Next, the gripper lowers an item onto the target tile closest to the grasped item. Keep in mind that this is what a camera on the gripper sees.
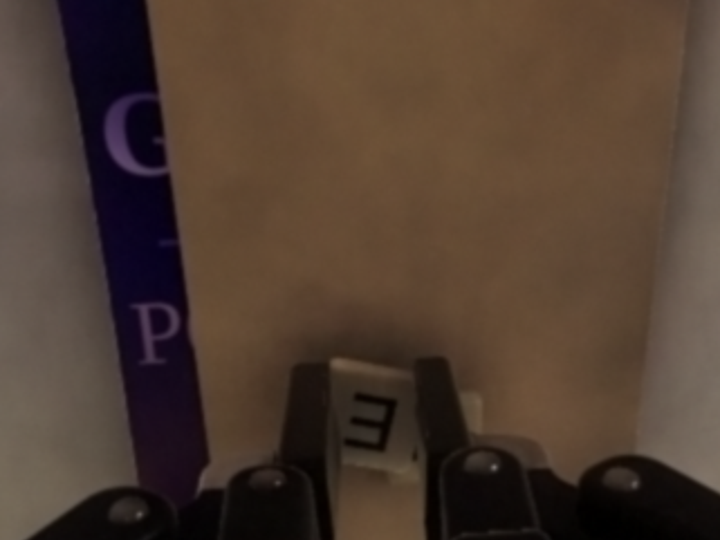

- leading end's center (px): [369, 410]
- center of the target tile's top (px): [435, 443]
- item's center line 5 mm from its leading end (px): [370, 422]
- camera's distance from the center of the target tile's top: 19.4 cm
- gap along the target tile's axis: 5.0 mm
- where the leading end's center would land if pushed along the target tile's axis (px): [367, 397]
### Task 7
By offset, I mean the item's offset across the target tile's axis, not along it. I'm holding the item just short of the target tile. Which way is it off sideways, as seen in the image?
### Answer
Left.
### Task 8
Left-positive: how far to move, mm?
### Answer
-11.5 mm
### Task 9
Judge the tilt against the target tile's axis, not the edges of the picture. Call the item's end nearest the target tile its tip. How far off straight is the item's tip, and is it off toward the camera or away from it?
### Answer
6°, away from the camera
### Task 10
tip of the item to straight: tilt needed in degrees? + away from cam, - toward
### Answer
-6°
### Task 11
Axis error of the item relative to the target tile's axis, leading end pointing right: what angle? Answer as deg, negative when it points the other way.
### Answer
1
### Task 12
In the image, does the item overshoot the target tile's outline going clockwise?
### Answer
Yes.
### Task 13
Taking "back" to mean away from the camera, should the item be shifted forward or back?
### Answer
back
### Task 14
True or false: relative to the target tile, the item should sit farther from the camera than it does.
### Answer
True
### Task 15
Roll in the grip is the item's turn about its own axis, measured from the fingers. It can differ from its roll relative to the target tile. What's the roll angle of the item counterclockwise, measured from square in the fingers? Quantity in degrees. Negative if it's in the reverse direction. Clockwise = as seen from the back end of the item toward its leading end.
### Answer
-16
